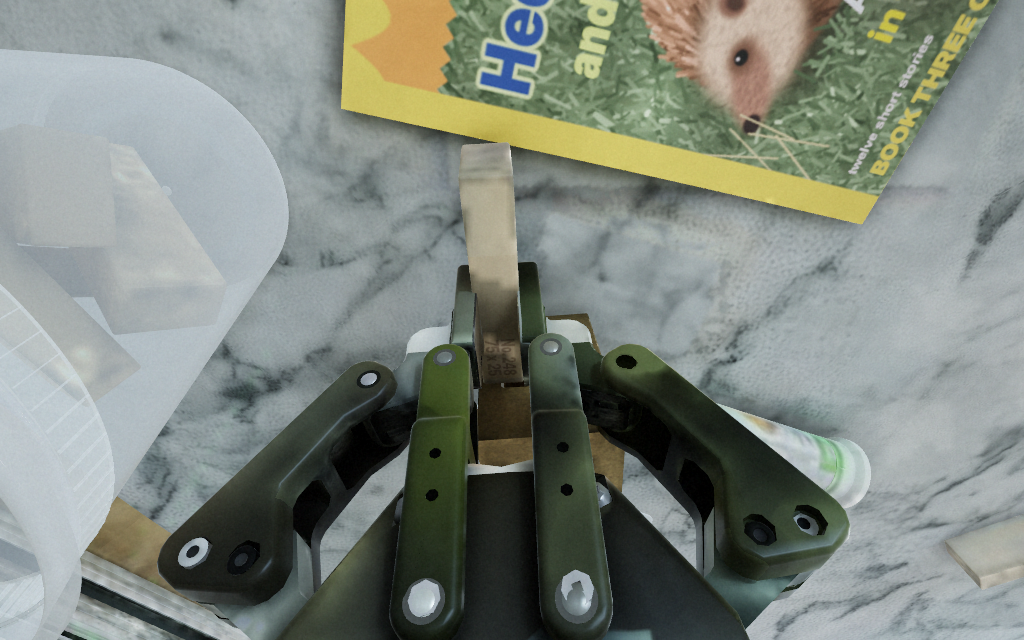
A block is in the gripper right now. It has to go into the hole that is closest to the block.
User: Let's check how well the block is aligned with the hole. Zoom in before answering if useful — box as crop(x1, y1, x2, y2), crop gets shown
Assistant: crop(310, 60, 710, 460)
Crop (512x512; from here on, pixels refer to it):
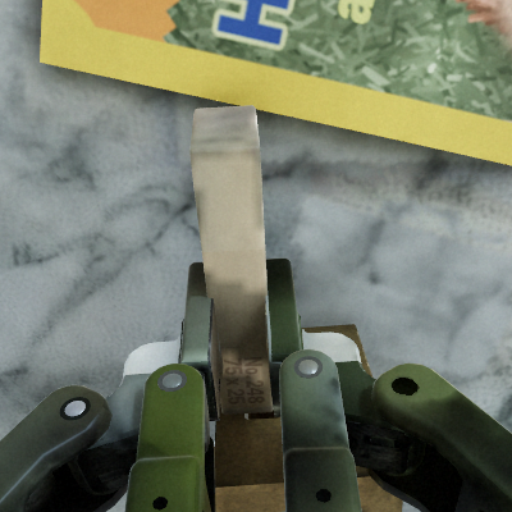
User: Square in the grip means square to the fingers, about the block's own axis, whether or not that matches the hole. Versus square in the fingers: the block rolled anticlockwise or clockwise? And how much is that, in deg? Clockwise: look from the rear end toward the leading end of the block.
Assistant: 1 deg anticlockwise
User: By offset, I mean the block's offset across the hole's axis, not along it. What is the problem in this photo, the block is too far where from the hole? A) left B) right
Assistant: A
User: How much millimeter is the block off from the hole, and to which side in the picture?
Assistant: 6.9 mm to the left
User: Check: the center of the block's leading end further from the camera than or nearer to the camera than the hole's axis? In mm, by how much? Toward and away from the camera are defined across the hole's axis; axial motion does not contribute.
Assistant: 0.5 mm further
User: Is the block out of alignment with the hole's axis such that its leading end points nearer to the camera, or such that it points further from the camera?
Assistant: further
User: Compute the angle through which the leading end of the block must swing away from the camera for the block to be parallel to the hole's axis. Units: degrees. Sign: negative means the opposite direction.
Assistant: -8
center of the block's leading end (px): (246, 383)
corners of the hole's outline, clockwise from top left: (243, 365), (294, 362), (301, 416), (244, 420)
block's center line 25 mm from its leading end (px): (240, 314)
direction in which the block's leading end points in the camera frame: [0.05, 0.78, 0.62]
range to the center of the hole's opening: 18.1 cm
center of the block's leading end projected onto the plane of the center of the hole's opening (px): (247, 390)
